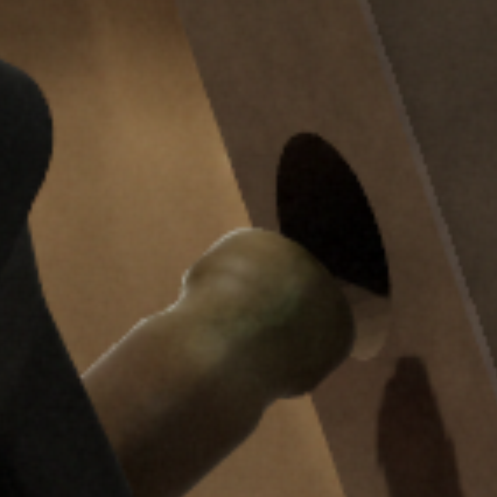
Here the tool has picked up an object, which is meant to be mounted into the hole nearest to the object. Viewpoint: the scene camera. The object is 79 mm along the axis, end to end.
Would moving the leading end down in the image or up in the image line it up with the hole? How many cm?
0.2 cm up

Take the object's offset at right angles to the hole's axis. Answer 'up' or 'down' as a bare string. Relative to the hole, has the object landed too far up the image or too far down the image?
down

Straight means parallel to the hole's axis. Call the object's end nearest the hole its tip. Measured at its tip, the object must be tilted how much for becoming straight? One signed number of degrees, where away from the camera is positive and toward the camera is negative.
-15°

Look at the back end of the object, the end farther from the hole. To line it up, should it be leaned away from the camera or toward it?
Away

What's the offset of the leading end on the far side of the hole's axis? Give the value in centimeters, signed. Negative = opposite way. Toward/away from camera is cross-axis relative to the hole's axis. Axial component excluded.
-0.4

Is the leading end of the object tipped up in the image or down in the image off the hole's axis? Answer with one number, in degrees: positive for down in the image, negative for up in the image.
-23

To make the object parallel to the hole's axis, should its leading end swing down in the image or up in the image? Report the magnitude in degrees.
23 deg down

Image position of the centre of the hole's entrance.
[332, 245]

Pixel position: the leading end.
[292, 290]

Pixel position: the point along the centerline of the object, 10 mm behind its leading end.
[217, 365]

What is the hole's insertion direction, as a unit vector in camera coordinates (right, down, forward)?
[0.88, -0.27, 0.39]

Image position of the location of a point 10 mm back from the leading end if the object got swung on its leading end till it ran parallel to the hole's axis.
[180, 325]

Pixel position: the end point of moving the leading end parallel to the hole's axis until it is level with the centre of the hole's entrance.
[358, 270]

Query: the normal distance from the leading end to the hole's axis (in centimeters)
0.4
